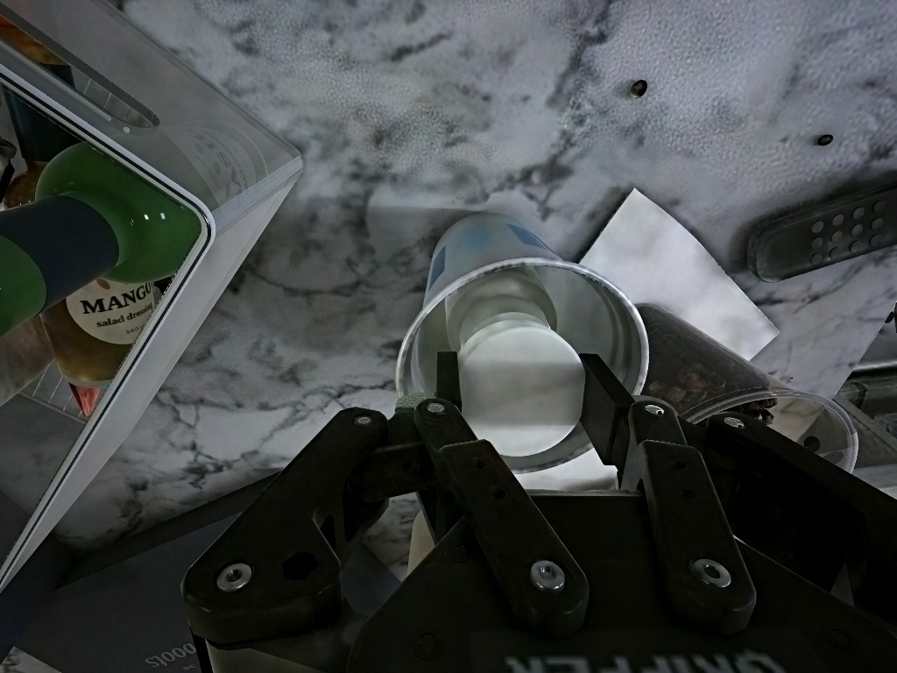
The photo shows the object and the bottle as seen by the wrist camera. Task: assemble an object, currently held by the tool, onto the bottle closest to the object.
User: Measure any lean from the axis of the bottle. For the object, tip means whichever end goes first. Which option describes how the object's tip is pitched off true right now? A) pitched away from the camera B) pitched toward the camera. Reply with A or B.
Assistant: A

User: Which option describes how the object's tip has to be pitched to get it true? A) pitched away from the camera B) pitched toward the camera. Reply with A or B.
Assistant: B

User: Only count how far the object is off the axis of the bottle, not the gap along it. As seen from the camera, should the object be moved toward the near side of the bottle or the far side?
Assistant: far

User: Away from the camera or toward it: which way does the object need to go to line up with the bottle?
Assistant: away

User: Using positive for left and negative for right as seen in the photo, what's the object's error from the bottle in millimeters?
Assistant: +1.3 mm

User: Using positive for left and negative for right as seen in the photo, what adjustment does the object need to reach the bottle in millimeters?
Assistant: -1.3 mm

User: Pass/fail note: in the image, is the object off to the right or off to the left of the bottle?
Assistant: Off to the left

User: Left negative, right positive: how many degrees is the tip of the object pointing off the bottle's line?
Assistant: -6°

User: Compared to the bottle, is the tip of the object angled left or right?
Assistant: Left.
